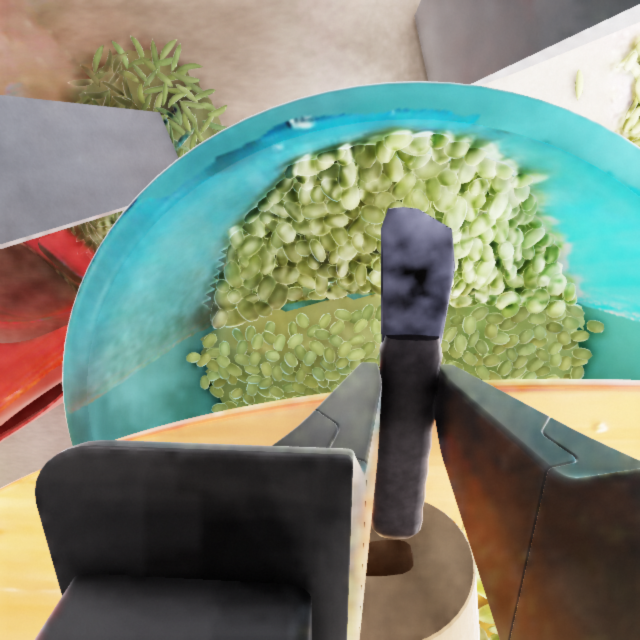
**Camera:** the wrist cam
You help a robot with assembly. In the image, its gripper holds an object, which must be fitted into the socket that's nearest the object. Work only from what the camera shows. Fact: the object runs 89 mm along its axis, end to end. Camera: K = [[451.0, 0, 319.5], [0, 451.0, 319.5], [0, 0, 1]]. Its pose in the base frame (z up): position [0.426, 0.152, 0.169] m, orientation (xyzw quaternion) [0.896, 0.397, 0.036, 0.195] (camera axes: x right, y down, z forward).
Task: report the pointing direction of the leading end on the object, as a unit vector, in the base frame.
[0.72, -0.69, -0.01]
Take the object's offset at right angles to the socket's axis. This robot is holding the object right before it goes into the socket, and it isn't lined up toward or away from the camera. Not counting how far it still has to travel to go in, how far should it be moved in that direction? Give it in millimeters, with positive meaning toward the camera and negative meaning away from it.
+1.4 mm
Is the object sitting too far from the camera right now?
Yes
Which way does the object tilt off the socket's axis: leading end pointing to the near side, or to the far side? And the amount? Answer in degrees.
Far side, 2°
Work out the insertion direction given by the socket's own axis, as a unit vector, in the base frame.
[0.84, -0.55, 0.00]
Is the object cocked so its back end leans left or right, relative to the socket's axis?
Right
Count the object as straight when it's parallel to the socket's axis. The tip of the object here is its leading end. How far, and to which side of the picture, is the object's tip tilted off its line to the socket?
10° to the left
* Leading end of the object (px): [394, 532]
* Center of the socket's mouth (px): [383, 557]
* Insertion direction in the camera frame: [0.17, 0.92, 0.36]
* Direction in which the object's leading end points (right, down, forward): [-0.01, 0.92, 0.39]
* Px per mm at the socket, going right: 3.5
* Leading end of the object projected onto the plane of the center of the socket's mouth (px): [397, 551]
